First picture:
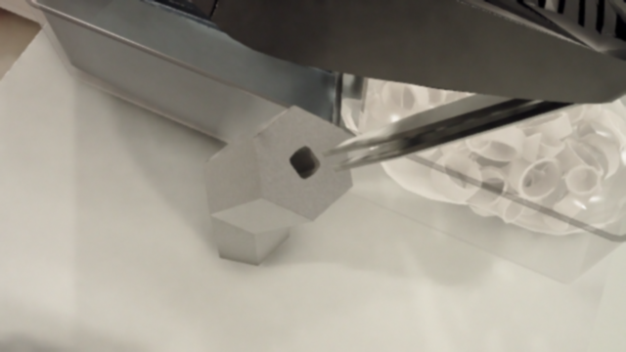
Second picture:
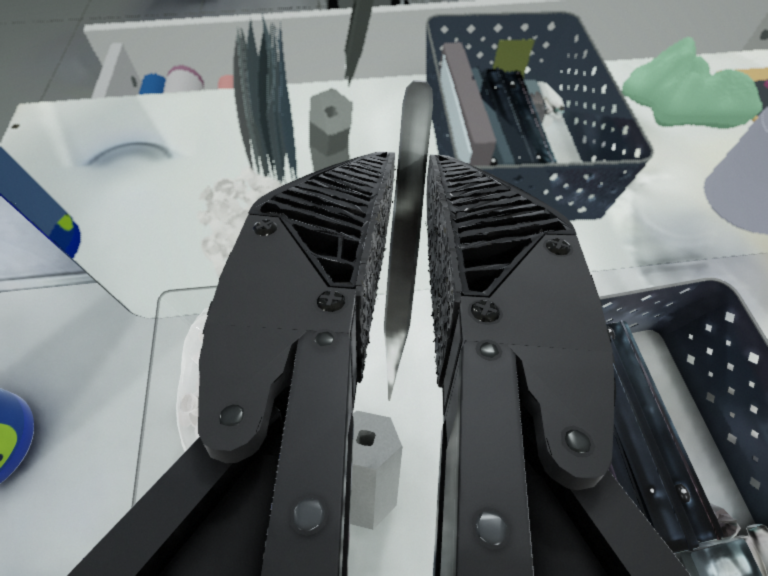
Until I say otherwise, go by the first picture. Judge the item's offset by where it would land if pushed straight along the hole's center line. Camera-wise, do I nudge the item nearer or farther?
farther
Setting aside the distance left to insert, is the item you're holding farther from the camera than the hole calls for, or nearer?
Nearer
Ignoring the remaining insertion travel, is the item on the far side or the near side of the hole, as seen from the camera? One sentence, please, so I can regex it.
It is on the near side.
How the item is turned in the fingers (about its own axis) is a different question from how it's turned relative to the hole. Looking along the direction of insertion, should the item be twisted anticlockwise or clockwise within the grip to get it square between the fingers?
anticlockwise
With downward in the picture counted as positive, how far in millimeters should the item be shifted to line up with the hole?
-1.8 mm
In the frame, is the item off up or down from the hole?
down
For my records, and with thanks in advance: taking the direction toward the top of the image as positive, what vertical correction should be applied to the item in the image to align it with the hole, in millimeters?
+1.8 mm
